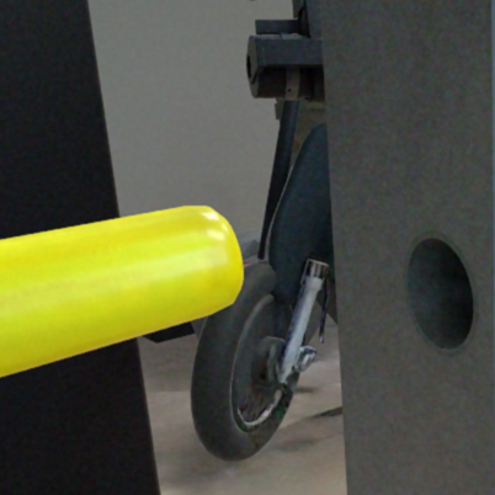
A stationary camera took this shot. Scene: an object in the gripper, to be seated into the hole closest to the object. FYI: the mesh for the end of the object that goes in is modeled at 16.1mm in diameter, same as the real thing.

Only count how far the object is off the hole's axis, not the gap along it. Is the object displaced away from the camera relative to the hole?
No
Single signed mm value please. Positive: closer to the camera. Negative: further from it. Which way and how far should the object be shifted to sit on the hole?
-1.5
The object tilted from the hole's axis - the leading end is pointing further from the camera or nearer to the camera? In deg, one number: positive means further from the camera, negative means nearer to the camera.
-1.5
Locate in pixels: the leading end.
(231, 252)
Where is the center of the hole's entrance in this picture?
(438, 293)
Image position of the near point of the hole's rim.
(471, 289)
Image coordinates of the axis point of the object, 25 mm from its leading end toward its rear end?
(43, 297)
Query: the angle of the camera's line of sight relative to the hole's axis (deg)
56.4°
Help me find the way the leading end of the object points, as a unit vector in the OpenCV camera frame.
[0.80, -0.23, 0.56]
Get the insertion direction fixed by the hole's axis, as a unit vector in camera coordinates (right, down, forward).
[0.80, -0.16, 0.58]
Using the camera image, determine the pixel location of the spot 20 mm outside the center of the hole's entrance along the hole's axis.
(333, 317)
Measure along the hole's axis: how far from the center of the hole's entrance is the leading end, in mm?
34.6 mm
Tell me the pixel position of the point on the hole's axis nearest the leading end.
(244, 338)
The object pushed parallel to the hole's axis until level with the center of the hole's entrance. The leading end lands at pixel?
(429, 220)
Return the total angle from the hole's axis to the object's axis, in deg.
4.4°
